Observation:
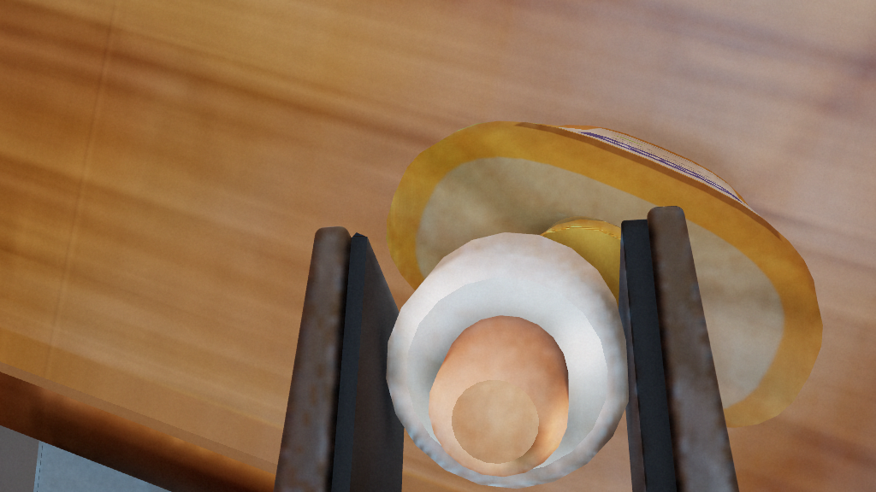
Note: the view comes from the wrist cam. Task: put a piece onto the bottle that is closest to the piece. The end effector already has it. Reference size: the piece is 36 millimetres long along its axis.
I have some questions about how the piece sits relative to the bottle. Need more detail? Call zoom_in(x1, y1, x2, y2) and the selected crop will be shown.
zoom_in(250, 2, 740, 492)
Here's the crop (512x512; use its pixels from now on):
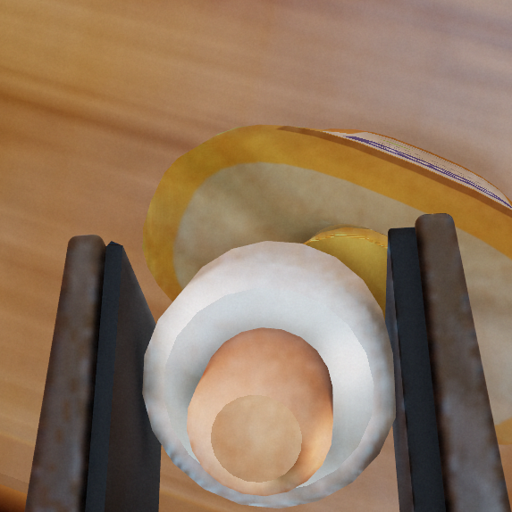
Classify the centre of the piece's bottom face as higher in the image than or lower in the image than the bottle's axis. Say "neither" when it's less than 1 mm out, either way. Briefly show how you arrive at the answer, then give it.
Leading end at (276, 351), bottle at (342, 323)
Gap along the axis ≈ 8.2 mm
Pushed straight on, it lands at (285, 340)
Its miss has a component of 19.6 px down in the image
Scale that way ≈ 6.78 px/mm
Offset = 19.6 / 6.78 = 2.9 mm
So: lower
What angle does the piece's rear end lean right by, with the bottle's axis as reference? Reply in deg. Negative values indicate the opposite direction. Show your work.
Leading end at (276, 351)
30 mm back along its center line: (260, 420)
If it were straight, that would be at (230, 410)
The difference has a component of 29.3 px right
At about 9.12 px/mm, that's 29.3 / 9.12 = 3.2 mm
Its rear end leans asin(3.2 / 30) = 6° that way, so its leading end points left
So: 6
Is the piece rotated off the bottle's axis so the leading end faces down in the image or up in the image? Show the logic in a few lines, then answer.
Leading end at (276, 351)
30 mm back along its center line: (260, 420)
If it were straight, that would be at (230, 410)
The difference has a component of 8.5 px down in the image
At about 9.0 px/mm, that's 8.5 / 9.0 = 0.9 mm
Its rear end leans asin(0.9 / 30) = 2° that way, so its leading end points up in the image
So: up
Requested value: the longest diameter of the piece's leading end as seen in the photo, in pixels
227
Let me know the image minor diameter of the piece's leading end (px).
216
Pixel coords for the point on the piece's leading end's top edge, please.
(277, 240)
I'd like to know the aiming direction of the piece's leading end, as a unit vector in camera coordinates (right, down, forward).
[0.14, -0.15, 0.98]
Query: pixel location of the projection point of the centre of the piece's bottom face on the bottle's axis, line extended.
(336, 334)
